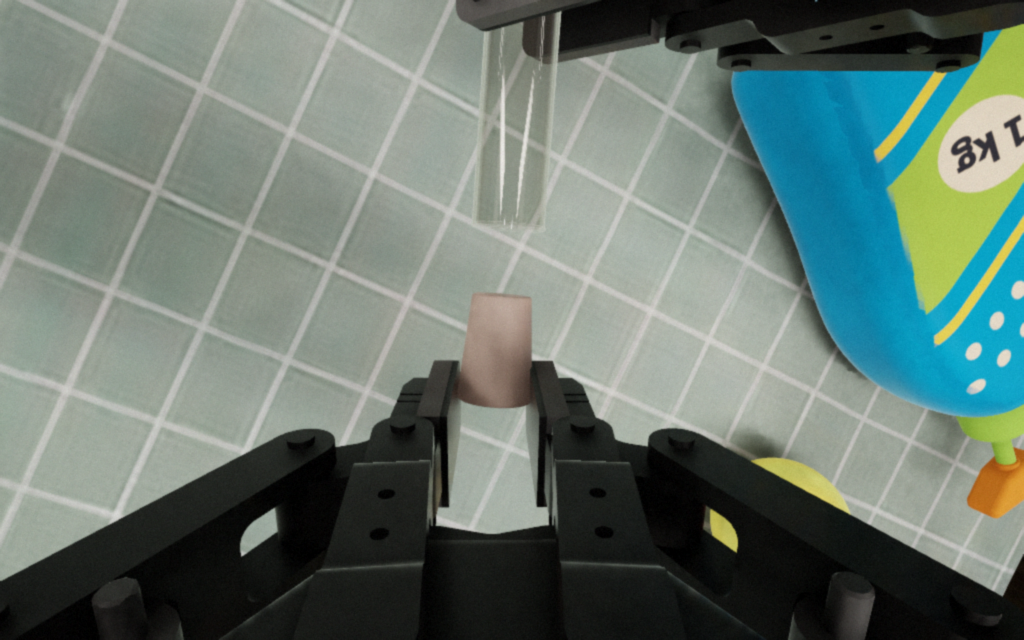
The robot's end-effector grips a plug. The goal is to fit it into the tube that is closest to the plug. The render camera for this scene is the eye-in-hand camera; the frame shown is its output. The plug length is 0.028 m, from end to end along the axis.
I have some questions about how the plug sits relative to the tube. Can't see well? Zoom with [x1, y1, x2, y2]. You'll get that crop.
[390, 190, 630, 430]
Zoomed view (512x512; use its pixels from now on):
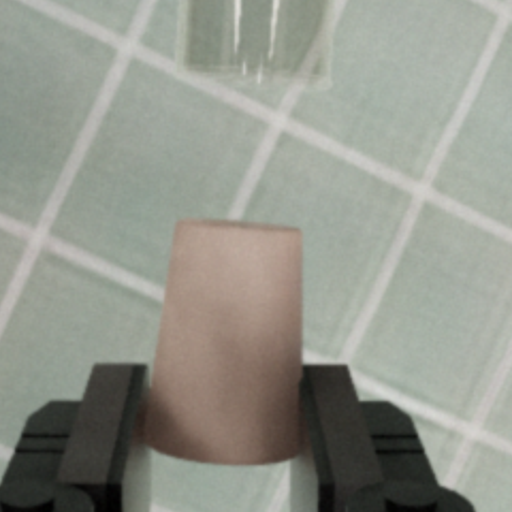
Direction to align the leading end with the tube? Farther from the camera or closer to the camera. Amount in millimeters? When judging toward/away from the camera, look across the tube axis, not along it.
Hard to tell from this view: somewhere between 13 mm closer and 8 mm farther. A closer look or another angle would help.
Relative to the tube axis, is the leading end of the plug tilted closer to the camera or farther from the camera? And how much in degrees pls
Farther, 1°
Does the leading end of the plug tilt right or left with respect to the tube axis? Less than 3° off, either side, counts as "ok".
ok
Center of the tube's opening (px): [251, 83]
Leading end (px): [239, 223]
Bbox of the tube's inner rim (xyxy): [183, 77, 320, 89]
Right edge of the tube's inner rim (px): [320, 88]
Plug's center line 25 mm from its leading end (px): [224, 426]
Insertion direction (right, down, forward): [0.07, -0.99, -0.10]
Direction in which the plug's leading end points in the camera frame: [0.08, -0.99, -0.09]
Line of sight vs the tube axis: 87°
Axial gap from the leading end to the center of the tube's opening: 17 mm
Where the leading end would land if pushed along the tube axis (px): [249, 81]
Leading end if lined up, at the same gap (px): [241, 221]
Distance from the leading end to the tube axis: 4 mm
